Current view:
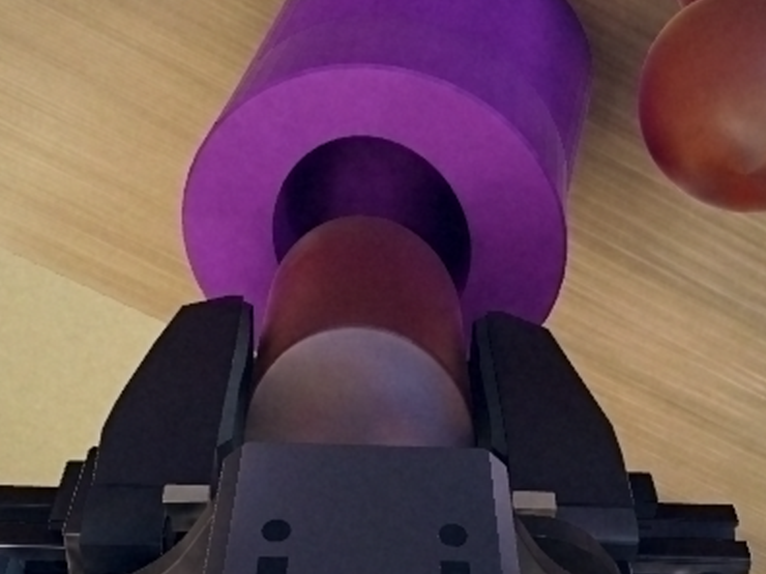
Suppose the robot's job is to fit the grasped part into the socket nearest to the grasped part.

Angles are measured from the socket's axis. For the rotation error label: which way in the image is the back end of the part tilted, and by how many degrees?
Right, 6°

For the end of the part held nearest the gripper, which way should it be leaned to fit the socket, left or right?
left

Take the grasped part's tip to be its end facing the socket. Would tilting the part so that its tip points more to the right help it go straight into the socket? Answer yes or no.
yes

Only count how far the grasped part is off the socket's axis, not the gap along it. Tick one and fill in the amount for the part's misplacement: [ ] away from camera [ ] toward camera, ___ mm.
Away from camera, 13.0 mm

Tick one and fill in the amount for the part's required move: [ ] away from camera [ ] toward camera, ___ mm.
Toward camera, 13.0 mm

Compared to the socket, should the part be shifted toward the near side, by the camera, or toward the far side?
Toward the near side, 13.0 mm.

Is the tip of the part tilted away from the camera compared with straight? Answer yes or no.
yes
